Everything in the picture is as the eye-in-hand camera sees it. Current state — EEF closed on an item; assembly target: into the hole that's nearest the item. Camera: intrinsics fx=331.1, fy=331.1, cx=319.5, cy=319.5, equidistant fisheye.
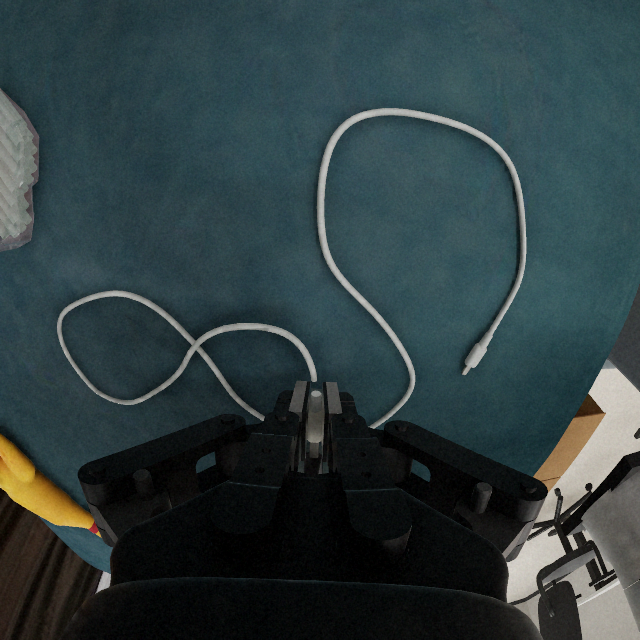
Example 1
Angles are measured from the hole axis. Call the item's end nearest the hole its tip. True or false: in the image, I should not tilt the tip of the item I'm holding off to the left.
False
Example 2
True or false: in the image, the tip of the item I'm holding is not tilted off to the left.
True
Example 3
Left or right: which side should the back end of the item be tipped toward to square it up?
Right
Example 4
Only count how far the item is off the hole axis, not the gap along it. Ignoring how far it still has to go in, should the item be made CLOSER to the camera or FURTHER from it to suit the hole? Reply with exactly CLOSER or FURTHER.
CLOSER
